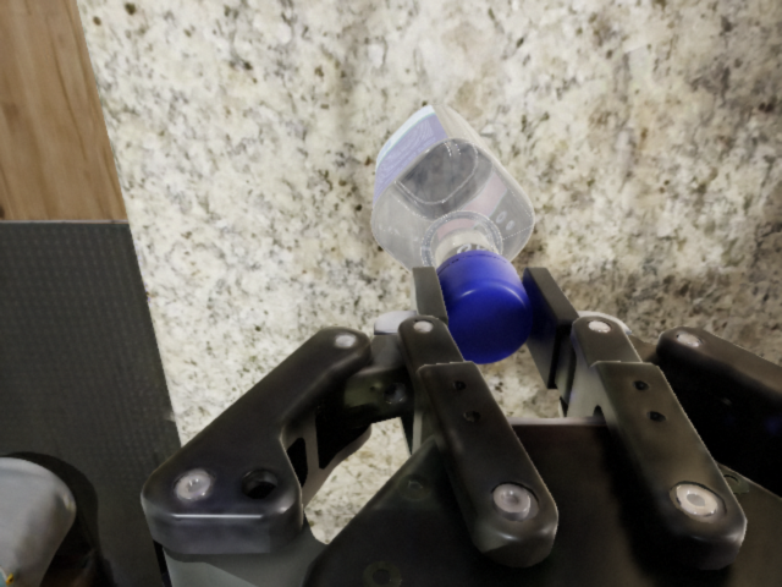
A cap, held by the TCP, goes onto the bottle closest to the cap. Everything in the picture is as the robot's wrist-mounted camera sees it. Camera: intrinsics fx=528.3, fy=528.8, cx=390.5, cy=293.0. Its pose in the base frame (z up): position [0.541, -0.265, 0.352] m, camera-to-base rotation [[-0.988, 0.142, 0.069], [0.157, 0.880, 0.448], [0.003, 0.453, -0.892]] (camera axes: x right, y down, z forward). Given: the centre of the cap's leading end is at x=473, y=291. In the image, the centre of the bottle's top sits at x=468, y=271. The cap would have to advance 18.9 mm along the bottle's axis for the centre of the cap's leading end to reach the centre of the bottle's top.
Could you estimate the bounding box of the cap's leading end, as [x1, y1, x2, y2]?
[427, 249, 519, 330]
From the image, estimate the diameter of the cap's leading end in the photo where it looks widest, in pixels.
93 px
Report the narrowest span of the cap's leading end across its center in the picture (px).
79 px
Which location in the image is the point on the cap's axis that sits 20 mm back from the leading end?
x=483, y=324
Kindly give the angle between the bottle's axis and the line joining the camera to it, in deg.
26°
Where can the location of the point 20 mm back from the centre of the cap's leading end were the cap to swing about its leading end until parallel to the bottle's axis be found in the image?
x=483, y=321
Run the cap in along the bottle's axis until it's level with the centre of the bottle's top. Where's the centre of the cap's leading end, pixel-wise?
x=466, y=267
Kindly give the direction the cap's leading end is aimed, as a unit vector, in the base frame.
[0.00, -0.05, -1.00]
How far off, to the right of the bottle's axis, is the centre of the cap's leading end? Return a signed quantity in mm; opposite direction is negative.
0
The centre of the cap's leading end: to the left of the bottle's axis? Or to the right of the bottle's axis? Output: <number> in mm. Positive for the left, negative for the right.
0
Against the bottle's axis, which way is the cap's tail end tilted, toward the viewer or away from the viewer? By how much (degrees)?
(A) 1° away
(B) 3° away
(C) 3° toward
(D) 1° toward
B
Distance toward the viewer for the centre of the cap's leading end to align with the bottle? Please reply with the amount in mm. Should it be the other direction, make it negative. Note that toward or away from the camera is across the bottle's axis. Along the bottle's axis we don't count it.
-2
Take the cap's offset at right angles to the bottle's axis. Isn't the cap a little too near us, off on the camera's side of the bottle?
Yes
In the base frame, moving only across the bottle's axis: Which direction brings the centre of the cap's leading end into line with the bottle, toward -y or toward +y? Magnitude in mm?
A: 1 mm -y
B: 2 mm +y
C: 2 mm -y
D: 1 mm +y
B
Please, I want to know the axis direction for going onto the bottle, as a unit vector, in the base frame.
[0.00, 0.00, -1.00]
